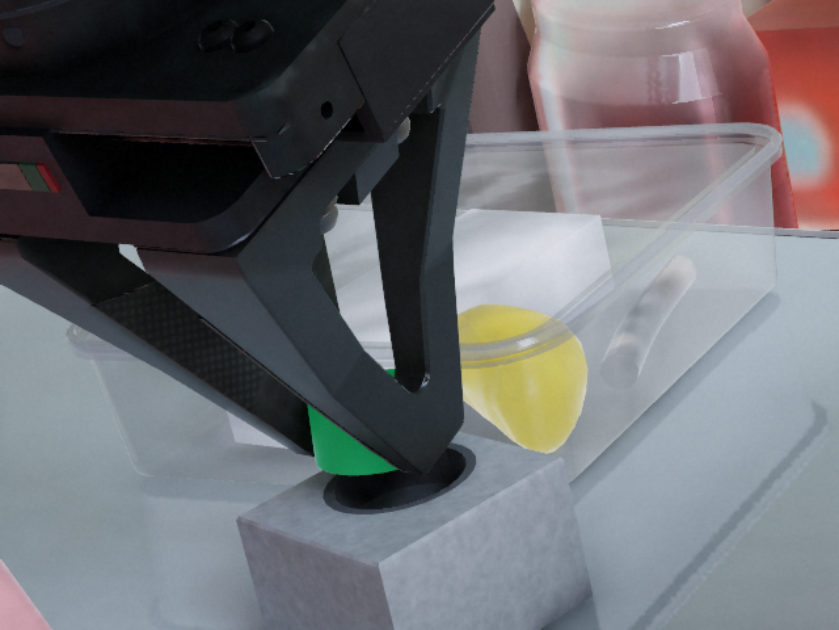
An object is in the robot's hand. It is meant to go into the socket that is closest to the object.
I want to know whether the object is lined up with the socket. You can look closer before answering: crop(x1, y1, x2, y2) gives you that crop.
crop(230, 360, 500, 630)
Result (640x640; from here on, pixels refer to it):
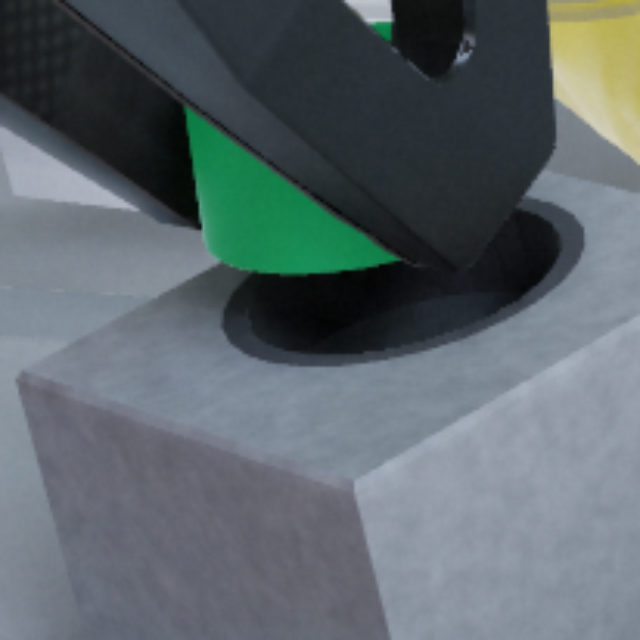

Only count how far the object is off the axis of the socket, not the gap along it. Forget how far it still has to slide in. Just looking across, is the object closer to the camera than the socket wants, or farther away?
farther away

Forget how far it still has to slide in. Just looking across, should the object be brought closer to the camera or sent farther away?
closer

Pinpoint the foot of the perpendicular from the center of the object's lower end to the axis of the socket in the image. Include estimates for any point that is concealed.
(392, 232)

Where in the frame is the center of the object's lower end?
(350, 223)

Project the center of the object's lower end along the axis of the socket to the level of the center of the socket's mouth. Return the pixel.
(361, 268)

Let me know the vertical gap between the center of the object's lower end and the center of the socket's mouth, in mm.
3.7

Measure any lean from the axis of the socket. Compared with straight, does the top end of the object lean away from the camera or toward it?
away

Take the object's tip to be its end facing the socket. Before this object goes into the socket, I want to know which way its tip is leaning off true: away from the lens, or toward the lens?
Toward the lens

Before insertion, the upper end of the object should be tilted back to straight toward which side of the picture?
Left

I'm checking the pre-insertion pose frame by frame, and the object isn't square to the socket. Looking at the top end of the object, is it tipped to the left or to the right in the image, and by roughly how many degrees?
To the right, about 6°

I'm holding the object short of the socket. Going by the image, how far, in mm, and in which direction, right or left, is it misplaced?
2.8 mm, left

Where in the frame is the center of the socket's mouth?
(403, 278)
